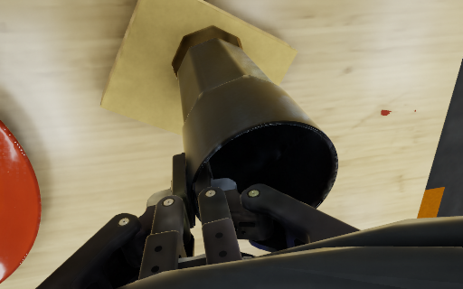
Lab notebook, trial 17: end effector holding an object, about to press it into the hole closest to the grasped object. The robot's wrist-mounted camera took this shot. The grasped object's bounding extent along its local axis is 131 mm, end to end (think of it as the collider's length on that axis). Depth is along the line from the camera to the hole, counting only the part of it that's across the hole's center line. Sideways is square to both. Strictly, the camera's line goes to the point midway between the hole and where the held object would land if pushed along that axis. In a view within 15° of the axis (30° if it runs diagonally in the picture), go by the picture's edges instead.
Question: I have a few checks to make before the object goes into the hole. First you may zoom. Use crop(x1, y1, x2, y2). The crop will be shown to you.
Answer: crop(130, 20, 380, 270)
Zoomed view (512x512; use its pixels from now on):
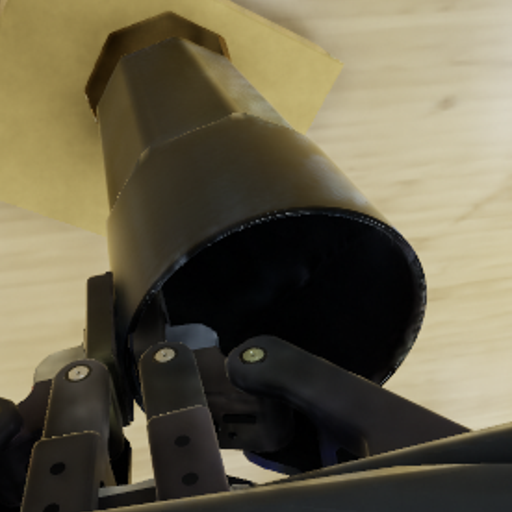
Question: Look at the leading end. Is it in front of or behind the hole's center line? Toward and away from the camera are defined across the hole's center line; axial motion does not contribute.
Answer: behind
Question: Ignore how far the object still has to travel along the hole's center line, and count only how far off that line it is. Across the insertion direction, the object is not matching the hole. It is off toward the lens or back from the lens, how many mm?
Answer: Back from the lens, 3.9 mm.
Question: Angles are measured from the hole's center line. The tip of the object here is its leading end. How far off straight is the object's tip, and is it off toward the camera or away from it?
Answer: 7.8°, toward the camera
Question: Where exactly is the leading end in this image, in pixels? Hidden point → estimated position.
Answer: (169,105)
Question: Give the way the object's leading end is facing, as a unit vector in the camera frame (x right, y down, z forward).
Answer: [-0.24, -0.58, 0.78]
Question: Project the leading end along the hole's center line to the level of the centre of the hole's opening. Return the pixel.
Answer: (167,102)
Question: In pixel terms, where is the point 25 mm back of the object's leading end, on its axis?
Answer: (184,137)
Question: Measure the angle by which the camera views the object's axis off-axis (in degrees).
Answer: 28.3
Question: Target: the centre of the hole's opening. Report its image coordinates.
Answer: (164,92)
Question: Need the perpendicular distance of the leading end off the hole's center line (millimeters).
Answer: 4.0
